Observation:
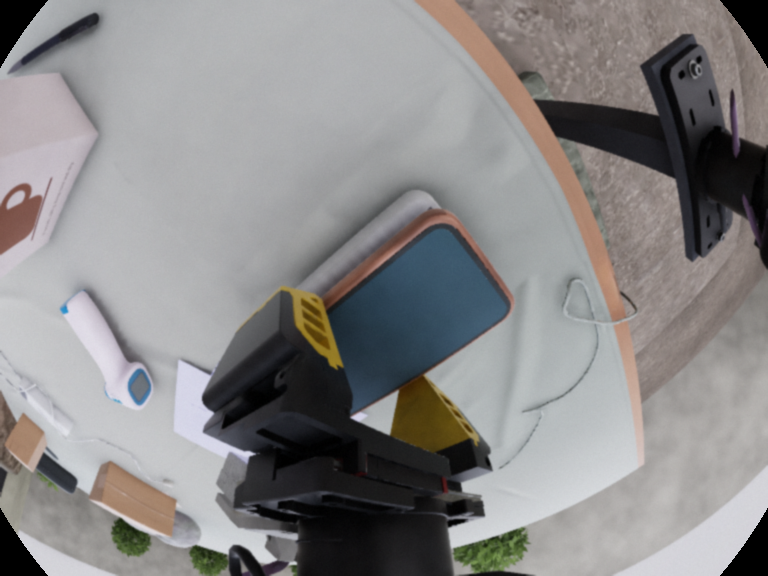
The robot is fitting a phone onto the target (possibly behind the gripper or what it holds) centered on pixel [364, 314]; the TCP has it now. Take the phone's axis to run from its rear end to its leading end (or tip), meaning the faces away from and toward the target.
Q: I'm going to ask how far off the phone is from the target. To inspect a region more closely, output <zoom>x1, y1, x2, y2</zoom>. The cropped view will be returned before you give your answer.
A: <zoom>200, 100, 590, 490</zoom>
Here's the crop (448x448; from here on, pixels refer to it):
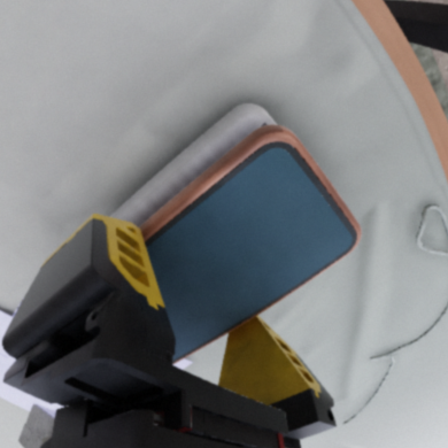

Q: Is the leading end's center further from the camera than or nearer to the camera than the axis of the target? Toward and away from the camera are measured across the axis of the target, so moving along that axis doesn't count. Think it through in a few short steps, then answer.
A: Leading end at [190, 278], target at [188, 246]
Gap along the axis ≈ 14.8 mm
Pushed straight on, it lands at [189, 259]
Its miss has a component of 12.6 px further from the camera
Scale that way ≈ 1.47 px/mm
Offset = 12.6 / 1.47 = 8.6 mm
=> Further

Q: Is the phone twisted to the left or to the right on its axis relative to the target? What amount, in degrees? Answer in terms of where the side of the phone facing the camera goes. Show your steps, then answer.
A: Across its leading end, its midline runs from [94, 345] to [325, 177]
Matched to the target, that would run from [94, 345] to [325, 177]
So it's rolled about 0°
=> 0 degrees

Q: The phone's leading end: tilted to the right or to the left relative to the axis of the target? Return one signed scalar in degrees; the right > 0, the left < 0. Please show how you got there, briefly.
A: Leading end at [190, 278]
10 mm back along its center line: [191, 293]
If it were straight, that would be at [190, 292]
The difference has a component of 1.3 px to the right
At about 2.09 px/mm, that's 1.3 / 2.09 = 0.6 mm
Its rear end leans asin(0.6 / 10) = 3° that way, so its leading end points to the left
=> -3

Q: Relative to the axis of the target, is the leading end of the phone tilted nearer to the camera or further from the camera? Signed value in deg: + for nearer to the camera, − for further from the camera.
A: 1

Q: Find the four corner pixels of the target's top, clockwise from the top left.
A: [64, 279], [259, 113], [332, 206], [144, 331]

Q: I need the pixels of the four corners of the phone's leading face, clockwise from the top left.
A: [39, 314], [275, 111], [360, 228], [143, 368]

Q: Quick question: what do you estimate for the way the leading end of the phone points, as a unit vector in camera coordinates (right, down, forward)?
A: [-0.12, -0.56, 0.82]

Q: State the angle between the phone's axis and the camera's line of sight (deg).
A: 45

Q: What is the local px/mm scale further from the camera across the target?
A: 1.5

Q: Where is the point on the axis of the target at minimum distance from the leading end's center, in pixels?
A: [188, 265]
